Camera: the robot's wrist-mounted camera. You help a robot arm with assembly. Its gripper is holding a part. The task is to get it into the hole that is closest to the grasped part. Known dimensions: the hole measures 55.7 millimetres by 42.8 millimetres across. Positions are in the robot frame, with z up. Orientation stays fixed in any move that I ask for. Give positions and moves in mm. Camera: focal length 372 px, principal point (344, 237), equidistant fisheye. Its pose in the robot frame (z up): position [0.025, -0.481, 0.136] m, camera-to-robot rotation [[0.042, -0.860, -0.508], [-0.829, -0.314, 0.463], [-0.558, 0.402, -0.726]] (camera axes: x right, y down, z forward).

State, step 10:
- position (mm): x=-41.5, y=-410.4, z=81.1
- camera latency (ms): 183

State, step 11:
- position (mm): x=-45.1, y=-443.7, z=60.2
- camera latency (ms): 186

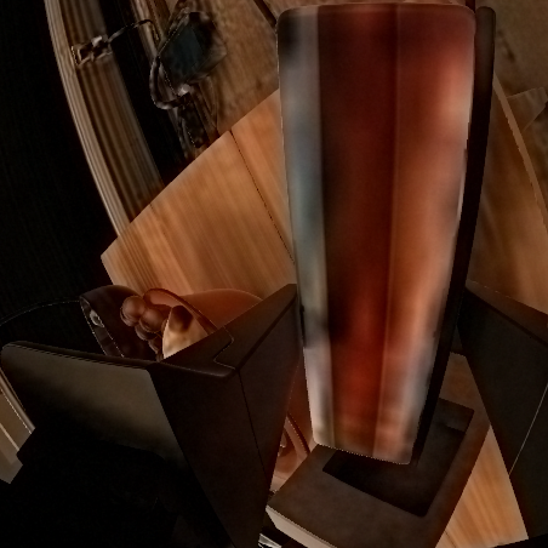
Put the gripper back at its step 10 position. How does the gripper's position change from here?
x=3.6, y=33.3, z=20.9
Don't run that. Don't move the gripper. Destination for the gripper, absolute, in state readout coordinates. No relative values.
x=-45.1, y=-443.7, z=60.2
